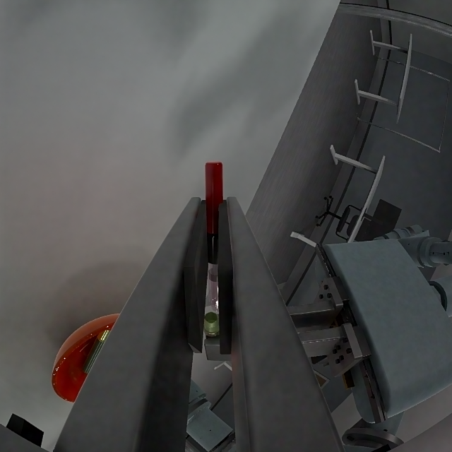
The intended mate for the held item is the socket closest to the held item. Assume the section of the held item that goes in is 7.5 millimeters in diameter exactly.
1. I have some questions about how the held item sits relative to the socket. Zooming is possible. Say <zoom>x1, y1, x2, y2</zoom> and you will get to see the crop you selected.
<zoom>170, 230, 290, 350</zoom>
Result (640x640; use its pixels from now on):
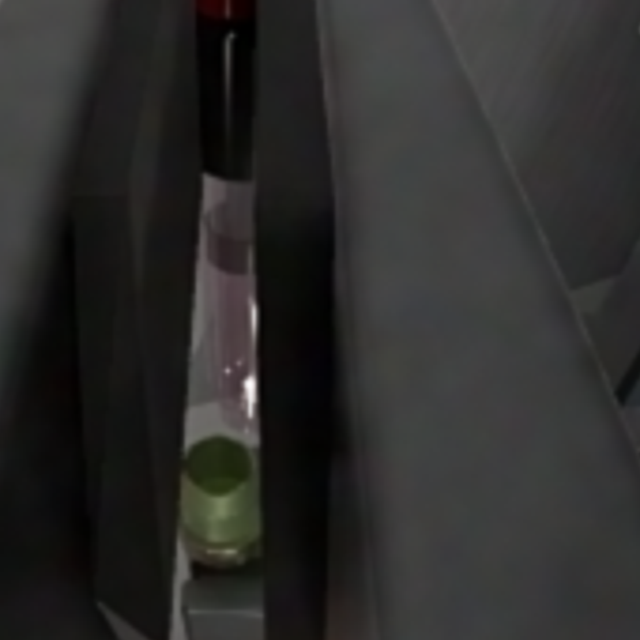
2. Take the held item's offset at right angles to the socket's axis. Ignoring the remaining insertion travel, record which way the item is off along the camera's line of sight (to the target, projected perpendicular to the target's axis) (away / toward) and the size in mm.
Toward, 4 mm
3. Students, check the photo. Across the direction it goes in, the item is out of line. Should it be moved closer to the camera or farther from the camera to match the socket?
Farther
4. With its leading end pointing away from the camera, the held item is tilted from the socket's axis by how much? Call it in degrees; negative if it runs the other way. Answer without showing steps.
-12
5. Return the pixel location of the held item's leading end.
(248, 411)
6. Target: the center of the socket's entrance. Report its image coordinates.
(218, 464)
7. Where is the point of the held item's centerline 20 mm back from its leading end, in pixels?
(243, 248)
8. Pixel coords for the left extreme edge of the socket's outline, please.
(184, 466)
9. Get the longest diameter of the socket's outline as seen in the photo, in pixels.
67
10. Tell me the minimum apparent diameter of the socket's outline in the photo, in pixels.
56
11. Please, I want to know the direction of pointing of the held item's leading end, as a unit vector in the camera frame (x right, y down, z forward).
[0.00, 0.90, 0.43]
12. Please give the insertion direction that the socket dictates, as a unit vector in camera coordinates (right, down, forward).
[-0.01, 0.80, 0.60]
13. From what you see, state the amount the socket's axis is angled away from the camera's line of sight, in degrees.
30
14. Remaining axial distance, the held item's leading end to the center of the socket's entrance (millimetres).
17 mm
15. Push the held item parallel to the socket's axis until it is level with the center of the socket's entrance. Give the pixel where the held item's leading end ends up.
(251, 495)
